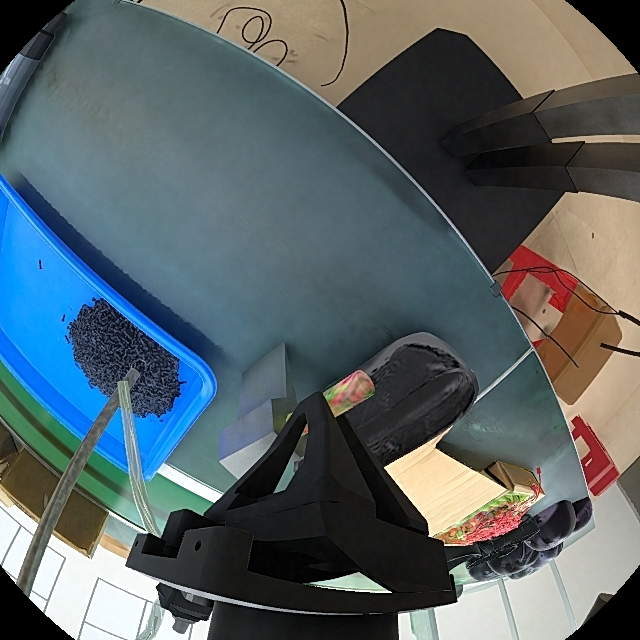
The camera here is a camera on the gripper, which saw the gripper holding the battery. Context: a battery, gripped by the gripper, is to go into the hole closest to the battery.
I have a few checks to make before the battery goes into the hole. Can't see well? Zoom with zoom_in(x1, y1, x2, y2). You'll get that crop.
zoom_in(250, 340, 390, 480)
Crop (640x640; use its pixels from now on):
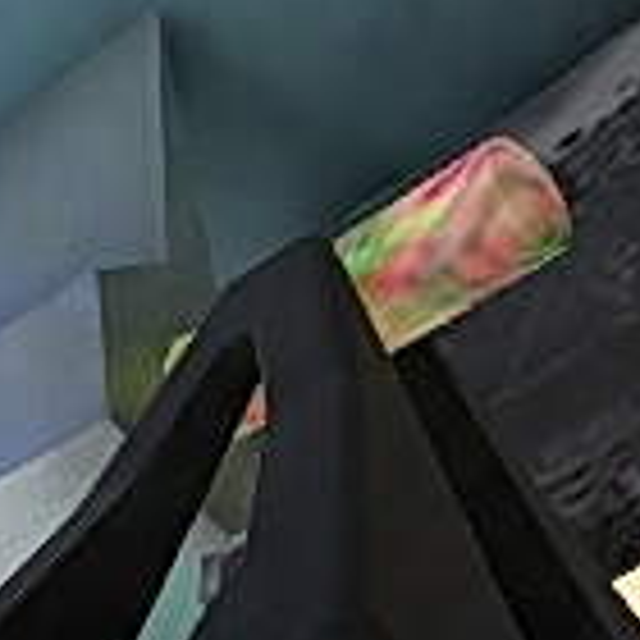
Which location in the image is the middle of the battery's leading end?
(201, 393)
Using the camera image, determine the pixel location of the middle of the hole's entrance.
(209, 390)
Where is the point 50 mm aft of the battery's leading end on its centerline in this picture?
(537, 188)
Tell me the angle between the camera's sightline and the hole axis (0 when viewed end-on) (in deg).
57 deg
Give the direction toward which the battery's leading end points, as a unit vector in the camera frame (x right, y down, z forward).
[-0.73, 0.59, 0.35]
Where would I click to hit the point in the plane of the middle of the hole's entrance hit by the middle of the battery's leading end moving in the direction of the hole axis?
(192, 398)
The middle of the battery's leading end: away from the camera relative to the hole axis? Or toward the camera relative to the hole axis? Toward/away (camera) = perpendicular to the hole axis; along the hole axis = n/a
toward
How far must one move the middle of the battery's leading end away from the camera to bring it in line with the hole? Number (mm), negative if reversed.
4.4
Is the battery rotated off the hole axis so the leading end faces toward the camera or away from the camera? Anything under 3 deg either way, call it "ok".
away
